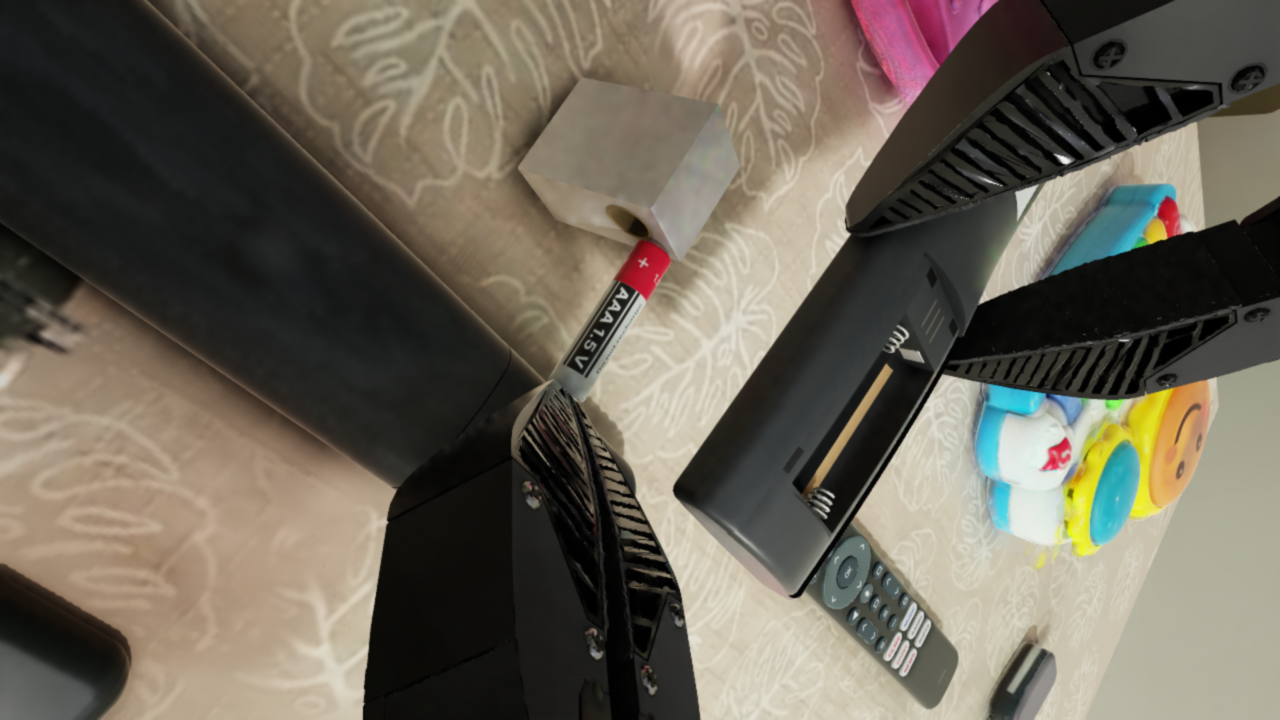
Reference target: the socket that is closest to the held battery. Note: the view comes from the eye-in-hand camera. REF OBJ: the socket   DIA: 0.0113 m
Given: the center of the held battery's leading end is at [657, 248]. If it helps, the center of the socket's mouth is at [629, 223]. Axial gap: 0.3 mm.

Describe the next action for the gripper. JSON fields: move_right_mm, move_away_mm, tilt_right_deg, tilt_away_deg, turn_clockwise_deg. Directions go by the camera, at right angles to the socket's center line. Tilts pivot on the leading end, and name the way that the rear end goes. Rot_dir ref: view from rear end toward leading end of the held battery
{"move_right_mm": -9.3, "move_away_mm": -3.0, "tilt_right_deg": 0, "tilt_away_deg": 0, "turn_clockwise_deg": 0}
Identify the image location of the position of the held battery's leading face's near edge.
[661, 242]
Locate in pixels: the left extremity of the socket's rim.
[610, 210]
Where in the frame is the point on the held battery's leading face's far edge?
[652, 253]
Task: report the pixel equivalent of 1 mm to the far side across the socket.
1.5
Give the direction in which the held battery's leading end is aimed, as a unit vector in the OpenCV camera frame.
[0.51, -0.83, 0.22]
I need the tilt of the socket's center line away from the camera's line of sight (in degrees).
68
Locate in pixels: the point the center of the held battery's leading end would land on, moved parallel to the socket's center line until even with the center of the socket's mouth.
[657, 247]
